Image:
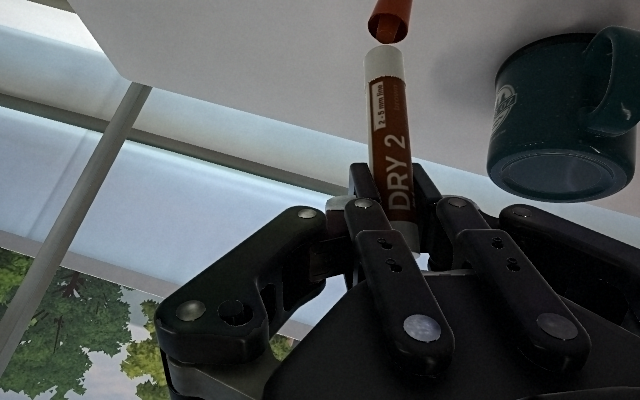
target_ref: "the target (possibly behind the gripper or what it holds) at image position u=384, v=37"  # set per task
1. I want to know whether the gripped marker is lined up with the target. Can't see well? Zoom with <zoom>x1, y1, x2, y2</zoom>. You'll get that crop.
<zoom>330, 0, 460, 130</zoom>
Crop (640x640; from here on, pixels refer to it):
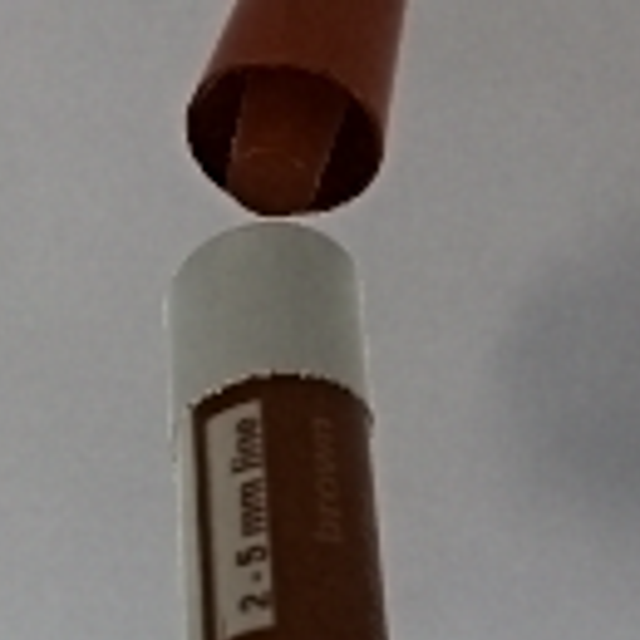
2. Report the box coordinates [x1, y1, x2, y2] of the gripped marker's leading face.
[163, 215, 359, 353]
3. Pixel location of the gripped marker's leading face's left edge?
[164, 283]
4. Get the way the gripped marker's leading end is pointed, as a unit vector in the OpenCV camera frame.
[0.00, -0.93, 0.38]
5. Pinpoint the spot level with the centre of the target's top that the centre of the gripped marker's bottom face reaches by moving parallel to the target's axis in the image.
[286, 198]
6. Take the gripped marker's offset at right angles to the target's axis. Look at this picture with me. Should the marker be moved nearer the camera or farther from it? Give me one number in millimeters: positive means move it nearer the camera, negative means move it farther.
+1.0 mm
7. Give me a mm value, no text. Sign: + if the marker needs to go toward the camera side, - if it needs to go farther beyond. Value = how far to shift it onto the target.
1.0
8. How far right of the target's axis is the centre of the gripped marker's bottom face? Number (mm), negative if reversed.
1.9
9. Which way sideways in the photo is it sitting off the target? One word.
right
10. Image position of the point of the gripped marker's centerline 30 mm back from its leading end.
[282, 566]
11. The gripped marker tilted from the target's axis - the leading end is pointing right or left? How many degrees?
left, 16°
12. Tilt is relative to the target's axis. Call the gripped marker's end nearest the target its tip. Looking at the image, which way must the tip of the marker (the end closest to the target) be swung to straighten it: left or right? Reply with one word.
right
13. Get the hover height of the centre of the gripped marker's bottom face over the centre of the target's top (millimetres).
10.5 mm
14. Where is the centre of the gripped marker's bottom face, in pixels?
[261, 287]
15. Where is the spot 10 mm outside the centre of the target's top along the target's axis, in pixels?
[244, 271]
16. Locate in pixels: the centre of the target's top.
[269, 186]
